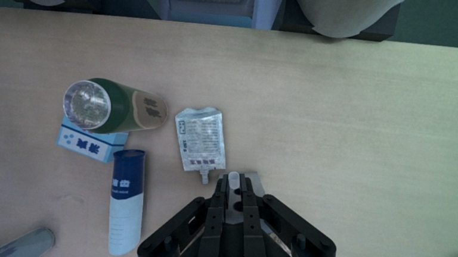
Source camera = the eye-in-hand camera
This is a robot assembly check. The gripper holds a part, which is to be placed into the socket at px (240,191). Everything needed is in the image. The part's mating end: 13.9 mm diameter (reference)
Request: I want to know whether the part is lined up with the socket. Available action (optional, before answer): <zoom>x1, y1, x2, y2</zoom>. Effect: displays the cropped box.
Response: <zoom>180, 140, 280, 240</zoom>
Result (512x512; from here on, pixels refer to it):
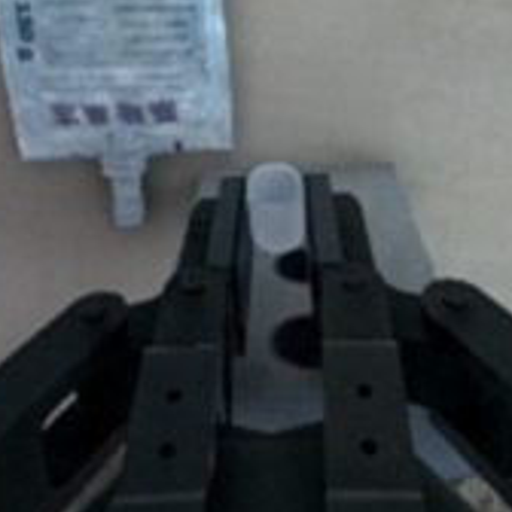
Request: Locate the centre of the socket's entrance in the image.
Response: (309, 264)
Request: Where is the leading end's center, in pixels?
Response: (278, 233)
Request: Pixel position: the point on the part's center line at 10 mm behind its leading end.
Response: (275, 206)
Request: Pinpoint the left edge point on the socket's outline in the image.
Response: (276, 266)
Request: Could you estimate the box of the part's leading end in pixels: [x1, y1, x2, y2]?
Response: [251, 211, 305, 256]
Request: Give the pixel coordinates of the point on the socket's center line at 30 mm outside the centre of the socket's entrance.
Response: (301, 156)
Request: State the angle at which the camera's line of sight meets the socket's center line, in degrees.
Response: 61
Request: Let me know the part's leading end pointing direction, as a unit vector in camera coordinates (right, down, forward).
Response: [0.08, 0.88, 0.46]
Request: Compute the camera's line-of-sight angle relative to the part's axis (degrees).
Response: 40
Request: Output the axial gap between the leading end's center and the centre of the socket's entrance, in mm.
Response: 14
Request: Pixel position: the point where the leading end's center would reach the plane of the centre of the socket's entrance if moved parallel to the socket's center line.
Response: (282, 283)
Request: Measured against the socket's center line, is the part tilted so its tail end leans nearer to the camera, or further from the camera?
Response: nearer
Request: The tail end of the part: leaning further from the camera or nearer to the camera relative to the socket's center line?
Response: nearer
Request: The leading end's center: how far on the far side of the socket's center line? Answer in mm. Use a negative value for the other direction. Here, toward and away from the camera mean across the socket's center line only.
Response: -9
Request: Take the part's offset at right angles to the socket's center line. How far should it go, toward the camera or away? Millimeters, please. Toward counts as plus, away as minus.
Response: -9 mm
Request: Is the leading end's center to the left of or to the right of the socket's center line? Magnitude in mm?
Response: 8 mm left
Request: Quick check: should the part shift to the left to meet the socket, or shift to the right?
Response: It should shift to the right.
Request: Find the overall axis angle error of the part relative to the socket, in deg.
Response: 24
